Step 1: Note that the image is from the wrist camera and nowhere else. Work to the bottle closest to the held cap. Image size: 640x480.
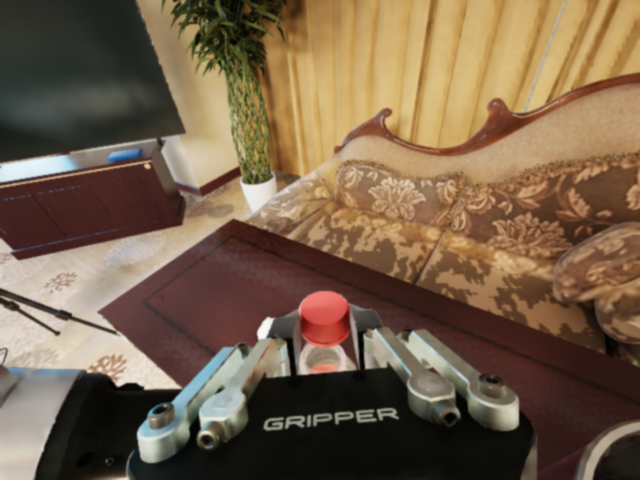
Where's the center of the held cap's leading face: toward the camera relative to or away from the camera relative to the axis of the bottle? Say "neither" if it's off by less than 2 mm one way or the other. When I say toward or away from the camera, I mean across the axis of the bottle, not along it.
Away
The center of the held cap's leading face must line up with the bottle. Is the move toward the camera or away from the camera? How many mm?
5.3 mm toward
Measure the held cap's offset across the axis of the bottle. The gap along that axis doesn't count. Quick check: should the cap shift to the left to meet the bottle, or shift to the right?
It should shift to the left.
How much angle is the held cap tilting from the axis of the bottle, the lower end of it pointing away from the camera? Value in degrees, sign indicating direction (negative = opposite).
-7
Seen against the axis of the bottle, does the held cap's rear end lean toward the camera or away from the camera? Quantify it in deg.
7 degrees away
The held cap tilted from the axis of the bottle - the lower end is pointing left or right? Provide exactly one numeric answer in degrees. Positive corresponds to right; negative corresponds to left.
-1
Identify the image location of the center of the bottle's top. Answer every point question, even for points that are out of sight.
[322, 360]
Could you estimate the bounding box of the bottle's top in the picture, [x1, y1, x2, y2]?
[299, 338, 346, 385]
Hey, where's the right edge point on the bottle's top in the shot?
[346, 357]
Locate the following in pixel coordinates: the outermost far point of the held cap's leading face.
[322, 308]
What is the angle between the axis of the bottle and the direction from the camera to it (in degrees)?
27
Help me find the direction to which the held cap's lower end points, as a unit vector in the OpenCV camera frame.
[0.06, 0.85, 0.52]
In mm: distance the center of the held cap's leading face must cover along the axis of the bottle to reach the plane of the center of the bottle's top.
30.7 mm
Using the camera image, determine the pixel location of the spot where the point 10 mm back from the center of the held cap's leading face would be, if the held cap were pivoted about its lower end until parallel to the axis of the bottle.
[324, 317]
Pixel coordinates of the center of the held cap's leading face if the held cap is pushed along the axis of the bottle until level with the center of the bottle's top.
[328, 352]
